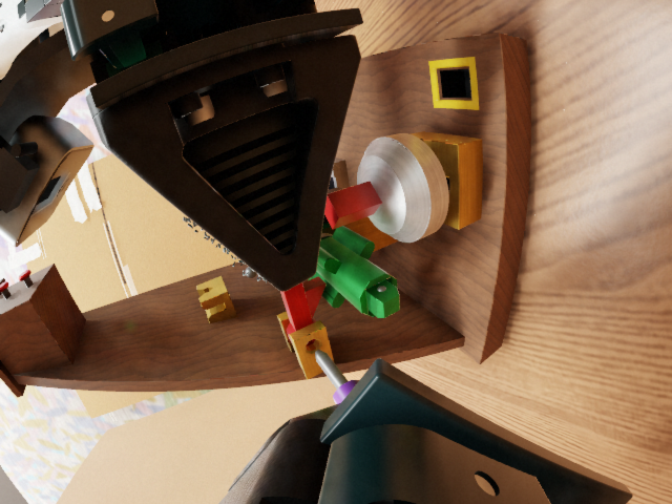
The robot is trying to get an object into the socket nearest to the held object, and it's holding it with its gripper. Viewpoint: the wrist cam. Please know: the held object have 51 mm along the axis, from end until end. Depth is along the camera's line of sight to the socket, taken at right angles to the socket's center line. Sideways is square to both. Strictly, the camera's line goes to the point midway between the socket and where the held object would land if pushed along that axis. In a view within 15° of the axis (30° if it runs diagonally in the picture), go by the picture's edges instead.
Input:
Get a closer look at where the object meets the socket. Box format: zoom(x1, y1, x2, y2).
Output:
zoom(270, 290, 380, 400)
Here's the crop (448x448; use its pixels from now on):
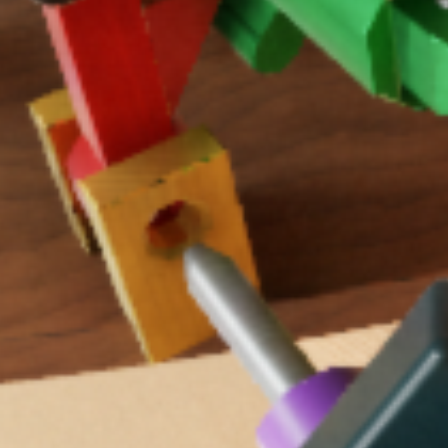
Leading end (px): [194, 251]
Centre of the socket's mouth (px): [177, 229]
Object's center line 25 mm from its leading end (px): [311, 409]
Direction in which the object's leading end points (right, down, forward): [-0.51, -0.45, 0.73]
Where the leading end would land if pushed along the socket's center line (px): [187, 242]

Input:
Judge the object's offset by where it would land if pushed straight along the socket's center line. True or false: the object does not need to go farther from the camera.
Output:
True

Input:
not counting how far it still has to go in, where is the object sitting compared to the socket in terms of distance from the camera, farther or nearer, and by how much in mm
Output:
farther, 2.6 mm

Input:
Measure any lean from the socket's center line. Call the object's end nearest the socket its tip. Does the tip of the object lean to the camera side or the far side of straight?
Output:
It leans to the camera side, by 7°.

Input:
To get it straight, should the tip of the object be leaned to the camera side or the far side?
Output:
Lean it 7° to the far side.

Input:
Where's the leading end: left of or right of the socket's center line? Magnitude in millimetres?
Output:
0.0 mm
